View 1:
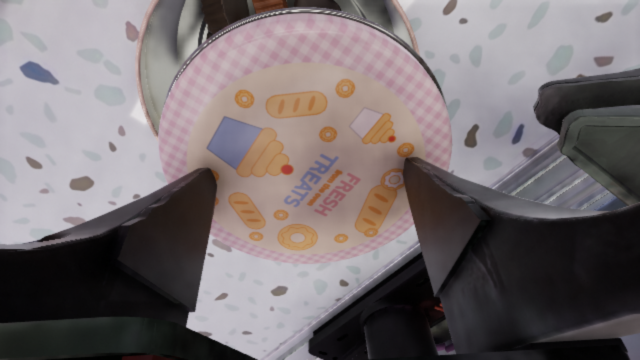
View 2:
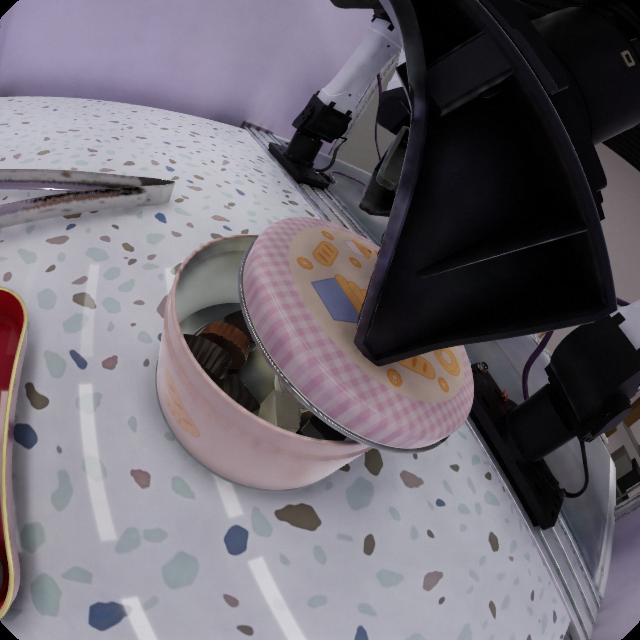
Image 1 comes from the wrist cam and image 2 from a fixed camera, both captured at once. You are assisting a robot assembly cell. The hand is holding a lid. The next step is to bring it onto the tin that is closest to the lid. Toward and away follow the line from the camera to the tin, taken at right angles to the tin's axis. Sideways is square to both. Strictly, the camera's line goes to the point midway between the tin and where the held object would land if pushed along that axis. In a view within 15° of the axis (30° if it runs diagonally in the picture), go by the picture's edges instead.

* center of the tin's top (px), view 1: [282, 105]
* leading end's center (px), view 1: [307, 159]
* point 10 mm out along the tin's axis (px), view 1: [280, 113]
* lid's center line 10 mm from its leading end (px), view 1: [307, 171]
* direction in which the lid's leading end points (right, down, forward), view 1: [-0.03, -0.62, 0.78]
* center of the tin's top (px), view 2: [311, 314]
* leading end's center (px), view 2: [368, 322]
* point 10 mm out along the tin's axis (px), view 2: [321, 299]
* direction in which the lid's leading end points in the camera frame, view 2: [-0.53, 0.62, 0.58]
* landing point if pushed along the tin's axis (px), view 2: [360, 331]
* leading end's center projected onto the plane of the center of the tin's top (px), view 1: [307, 151]

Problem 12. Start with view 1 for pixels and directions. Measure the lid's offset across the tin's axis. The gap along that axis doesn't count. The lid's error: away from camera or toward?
Away from the camera.

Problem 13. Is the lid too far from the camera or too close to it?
Too far from the camera, by 24.0 mm.

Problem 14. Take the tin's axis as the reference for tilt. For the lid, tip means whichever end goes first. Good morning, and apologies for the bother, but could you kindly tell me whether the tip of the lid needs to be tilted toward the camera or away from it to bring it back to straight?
Away

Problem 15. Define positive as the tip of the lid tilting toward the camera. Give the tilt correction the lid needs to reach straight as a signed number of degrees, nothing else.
-4

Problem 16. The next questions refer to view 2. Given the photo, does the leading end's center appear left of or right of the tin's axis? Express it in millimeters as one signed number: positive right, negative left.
24.7
